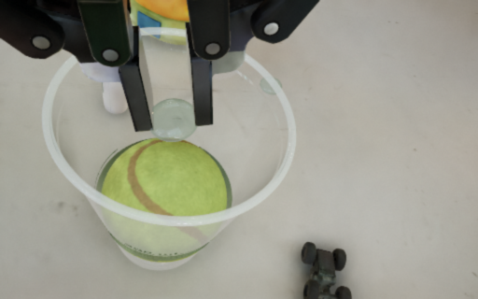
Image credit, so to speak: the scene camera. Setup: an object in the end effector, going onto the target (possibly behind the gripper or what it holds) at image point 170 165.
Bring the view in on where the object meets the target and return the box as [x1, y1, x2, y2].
[100, 80, 240, 220]
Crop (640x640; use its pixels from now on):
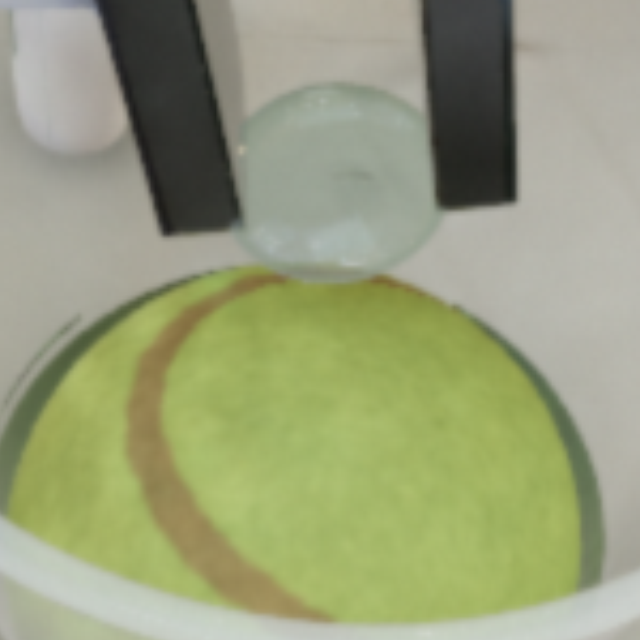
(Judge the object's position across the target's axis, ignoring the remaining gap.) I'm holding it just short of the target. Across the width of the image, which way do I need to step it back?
To the right.
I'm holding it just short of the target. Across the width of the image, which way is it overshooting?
To the left.
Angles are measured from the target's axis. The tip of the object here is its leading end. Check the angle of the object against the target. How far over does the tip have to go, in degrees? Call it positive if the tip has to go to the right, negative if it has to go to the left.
-10°
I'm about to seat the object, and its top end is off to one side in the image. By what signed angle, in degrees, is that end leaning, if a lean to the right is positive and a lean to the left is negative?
-10°
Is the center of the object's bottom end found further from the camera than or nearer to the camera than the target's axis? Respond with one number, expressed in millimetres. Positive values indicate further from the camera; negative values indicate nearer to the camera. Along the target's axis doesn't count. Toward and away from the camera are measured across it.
+3
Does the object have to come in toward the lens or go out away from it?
in
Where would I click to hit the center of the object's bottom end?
(338,201)
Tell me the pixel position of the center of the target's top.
(322,391)
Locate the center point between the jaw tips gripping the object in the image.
(333,137)
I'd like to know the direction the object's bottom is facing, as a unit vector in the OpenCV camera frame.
[-0.05, 0.54, 0.84]
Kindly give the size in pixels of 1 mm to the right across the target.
10.0
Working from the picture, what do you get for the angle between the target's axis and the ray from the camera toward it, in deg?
33 deg
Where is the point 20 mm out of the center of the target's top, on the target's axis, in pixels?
(339,274)
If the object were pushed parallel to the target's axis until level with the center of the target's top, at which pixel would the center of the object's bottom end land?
(316,363)
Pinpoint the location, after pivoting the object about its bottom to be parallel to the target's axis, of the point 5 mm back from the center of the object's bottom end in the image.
(343,165)
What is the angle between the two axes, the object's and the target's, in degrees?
10 deg
